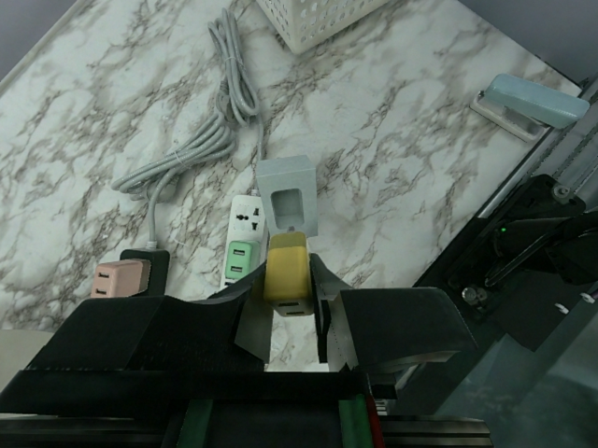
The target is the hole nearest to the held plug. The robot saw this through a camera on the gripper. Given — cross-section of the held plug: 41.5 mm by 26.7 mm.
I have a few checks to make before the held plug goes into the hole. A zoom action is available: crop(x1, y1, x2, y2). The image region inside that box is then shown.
crop(200, 120, 410, 330)
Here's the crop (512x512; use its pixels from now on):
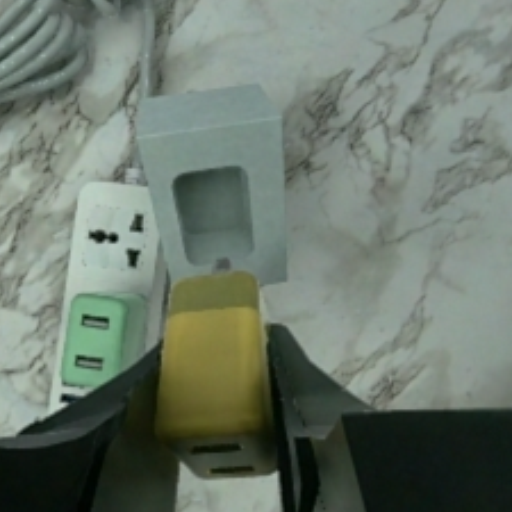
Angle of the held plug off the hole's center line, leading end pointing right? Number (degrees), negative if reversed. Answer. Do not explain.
10
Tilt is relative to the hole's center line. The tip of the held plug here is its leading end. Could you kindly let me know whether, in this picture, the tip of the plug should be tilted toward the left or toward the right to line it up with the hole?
The tip should be tilted toward the left.
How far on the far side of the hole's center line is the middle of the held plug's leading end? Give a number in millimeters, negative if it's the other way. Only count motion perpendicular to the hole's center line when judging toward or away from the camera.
0
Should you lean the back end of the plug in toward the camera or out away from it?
toward
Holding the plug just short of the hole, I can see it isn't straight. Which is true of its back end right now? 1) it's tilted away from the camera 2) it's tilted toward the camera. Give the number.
1
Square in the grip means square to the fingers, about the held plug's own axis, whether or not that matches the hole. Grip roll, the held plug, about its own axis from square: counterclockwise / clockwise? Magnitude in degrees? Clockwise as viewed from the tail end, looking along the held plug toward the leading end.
Counterclockwise, 6°
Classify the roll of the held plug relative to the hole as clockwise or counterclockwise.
Counterclockwise
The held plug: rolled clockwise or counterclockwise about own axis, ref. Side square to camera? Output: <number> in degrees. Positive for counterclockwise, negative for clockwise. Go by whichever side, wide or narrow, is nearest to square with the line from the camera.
13
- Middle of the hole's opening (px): (215, 219)
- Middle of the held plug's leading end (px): (226, 270)
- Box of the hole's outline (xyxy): [168, 163, 255, 267]
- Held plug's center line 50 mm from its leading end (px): (223, 413)
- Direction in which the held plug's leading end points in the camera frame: [-0.01, -0.75, 0.66]
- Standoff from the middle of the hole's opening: 36 mm
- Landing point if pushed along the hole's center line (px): (215, 218)
